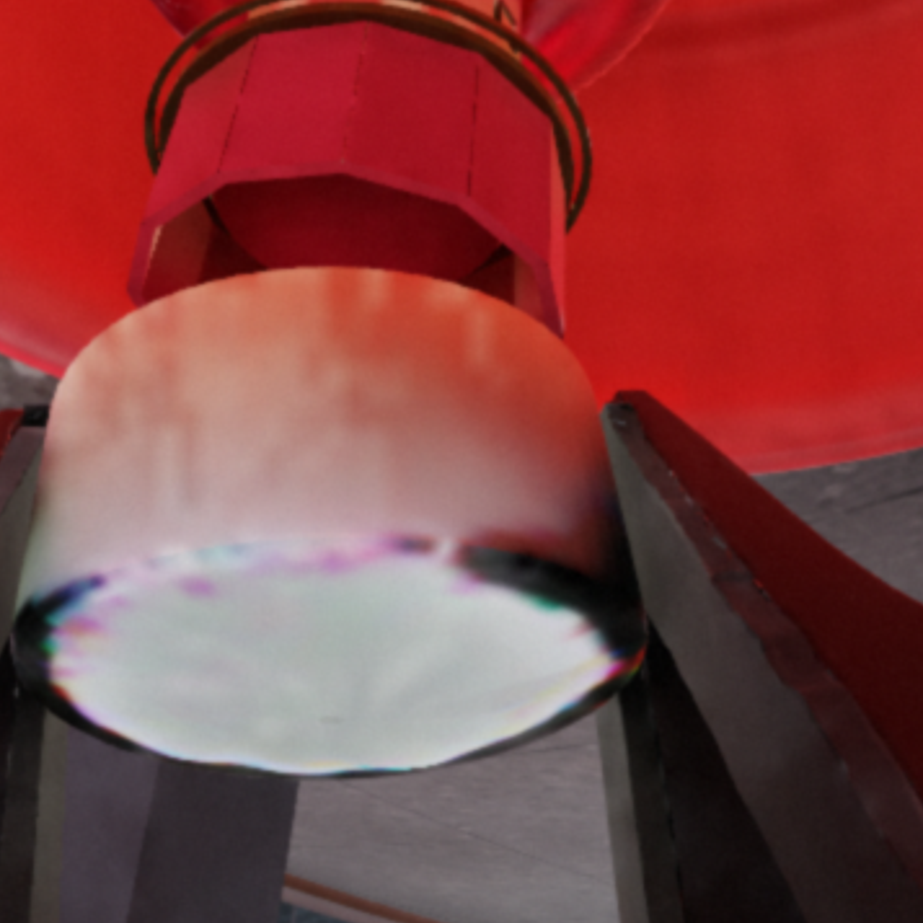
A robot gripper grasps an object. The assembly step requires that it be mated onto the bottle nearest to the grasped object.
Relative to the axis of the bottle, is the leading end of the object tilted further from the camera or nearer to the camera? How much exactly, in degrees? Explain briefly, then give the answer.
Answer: If it were straight, the object would be seen about 59° from end-on
It's seen about 56° from end-on
Its tail end leans 59 - 56 = 3° nearer to the camera, so its leading end points further from the camera
So: further, 3°
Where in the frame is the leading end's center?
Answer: (323, 444)
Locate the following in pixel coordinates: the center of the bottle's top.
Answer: (342, 318)
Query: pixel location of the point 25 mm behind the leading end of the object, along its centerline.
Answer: (329, 723)
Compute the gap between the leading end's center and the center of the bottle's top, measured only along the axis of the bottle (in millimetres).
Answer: 13.7 mm
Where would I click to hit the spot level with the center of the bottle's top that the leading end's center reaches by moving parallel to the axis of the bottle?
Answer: (344, 316)
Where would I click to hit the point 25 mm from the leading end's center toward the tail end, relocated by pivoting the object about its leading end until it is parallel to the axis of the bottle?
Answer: (278, 725)
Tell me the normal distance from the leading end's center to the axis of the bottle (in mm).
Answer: 0.4 mm
